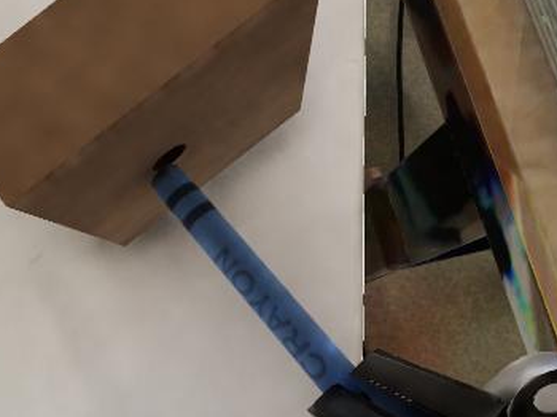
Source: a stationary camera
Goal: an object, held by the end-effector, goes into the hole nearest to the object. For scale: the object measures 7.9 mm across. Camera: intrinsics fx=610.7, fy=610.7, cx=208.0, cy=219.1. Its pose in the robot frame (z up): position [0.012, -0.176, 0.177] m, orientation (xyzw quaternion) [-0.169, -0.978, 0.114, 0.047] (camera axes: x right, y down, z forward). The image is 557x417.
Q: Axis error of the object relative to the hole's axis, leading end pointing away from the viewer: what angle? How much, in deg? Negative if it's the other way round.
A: 10

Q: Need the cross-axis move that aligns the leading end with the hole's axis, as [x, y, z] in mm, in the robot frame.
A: [-3.2, -1.0, 0.2]

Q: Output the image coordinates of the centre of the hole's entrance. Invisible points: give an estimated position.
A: (169, 157)

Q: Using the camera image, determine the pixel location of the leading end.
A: (163, 175)

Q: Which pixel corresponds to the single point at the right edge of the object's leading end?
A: (176, 164)

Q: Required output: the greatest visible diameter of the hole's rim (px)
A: 42

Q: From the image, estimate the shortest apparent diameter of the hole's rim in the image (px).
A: 12

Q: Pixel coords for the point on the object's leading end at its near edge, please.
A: (158, 169)

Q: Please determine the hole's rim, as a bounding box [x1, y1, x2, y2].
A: [152, 144, 186, 171]

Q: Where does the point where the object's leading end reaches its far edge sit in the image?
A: (168, 180)

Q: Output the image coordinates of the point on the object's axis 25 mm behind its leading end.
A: (235, 259)

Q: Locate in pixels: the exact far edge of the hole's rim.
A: (172, 162)

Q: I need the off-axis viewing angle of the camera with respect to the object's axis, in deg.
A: 65

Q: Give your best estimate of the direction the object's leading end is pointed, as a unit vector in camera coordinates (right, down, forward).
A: [-0.62, -0.72, 0.33]

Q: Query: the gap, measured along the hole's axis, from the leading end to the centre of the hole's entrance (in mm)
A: 2.4

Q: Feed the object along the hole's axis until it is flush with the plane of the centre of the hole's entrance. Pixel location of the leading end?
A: (157, 166)

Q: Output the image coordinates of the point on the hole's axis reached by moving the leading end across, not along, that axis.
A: (175, 166)
